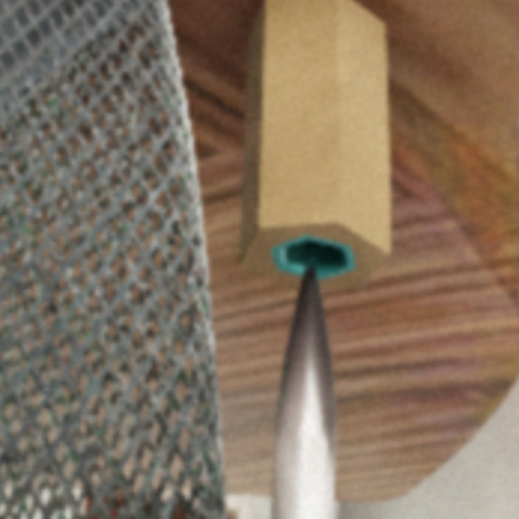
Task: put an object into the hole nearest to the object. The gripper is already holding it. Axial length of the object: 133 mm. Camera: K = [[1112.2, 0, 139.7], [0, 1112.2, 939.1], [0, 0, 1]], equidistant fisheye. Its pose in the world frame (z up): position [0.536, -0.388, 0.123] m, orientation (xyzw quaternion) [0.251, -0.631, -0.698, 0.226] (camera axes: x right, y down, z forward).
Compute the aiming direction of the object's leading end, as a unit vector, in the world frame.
[0.24, -0.22, -0.95]
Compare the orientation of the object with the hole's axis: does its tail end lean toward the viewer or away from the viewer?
Away
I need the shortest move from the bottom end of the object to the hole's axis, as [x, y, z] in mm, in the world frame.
[-0.2, -0.4, 0.0]
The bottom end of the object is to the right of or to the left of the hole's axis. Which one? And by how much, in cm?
0.04 cm left
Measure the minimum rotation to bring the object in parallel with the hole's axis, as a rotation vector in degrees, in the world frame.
[13, 14, 0]
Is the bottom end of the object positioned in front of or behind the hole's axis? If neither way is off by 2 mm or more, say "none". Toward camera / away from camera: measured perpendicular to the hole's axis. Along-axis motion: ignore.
none
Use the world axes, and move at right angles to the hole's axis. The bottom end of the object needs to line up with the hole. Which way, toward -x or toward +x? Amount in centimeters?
0.02 cm -x
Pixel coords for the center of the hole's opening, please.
(313, 258)
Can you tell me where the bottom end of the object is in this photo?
(310, 269)
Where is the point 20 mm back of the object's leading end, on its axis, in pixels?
(306, 413)
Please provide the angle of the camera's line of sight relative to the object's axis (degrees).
79
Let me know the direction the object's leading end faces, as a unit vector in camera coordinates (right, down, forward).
[0.02, -0.92, -0.40]
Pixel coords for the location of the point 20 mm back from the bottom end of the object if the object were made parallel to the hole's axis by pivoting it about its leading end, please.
(306, 401)
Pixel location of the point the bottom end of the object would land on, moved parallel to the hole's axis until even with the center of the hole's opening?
(310, 258)
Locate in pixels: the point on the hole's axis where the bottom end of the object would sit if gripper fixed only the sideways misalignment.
(313, 268)
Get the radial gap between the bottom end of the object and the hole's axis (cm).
0.04
